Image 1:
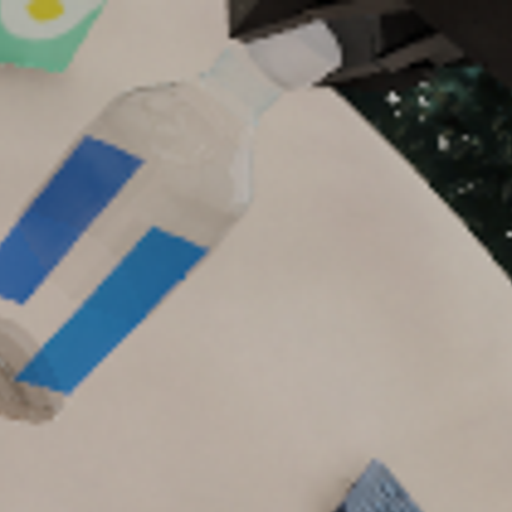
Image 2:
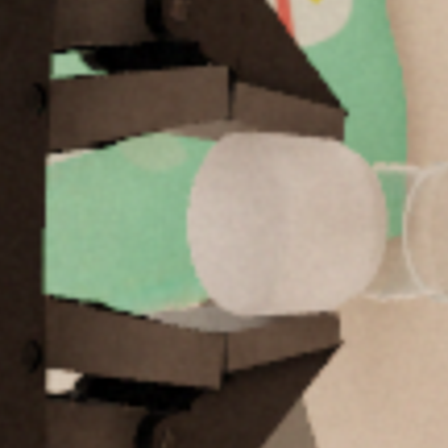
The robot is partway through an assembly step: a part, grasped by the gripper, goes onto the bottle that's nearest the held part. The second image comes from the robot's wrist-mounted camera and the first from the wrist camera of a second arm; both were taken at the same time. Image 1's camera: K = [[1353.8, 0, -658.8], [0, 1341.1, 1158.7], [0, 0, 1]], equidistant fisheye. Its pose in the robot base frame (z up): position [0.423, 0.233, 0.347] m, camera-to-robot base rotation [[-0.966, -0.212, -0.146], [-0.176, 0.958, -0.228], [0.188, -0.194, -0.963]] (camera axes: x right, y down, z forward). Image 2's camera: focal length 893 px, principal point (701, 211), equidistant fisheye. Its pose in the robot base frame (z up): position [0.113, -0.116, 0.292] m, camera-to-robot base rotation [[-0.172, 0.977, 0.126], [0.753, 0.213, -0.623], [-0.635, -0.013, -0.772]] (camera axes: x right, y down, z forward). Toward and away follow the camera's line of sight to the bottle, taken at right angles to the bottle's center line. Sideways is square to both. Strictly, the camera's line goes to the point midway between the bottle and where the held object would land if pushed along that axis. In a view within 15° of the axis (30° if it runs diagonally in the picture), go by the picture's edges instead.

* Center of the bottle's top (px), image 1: (253, 72)
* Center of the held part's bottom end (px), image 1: (269, 59)
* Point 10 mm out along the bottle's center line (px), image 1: (267, 55)
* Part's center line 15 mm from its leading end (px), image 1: (295, 41)
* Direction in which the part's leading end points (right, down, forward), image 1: [-0.19, -0.07, 0.98]
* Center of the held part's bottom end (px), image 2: (335, 223)
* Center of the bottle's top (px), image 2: (374, 232)
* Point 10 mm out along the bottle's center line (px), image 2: (329, 232)
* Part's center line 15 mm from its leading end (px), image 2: (274, 223)
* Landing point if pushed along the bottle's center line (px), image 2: (374, 224)
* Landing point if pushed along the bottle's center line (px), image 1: (256, 74)
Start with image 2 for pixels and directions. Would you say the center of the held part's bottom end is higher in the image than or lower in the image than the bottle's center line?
Higher
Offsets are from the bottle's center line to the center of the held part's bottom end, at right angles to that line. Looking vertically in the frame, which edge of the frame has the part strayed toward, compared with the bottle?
The top edge
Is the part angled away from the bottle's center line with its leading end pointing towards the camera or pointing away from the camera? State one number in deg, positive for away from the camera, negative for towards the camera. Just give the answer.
15
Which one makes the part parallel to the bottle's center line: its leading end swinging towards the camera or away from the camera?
Towards
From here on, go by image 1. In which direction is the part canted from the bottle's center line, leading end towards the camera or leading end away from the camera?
Away
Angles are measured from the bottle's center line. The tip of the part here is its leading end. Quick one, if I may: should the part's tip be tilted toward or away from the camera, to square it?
Toward
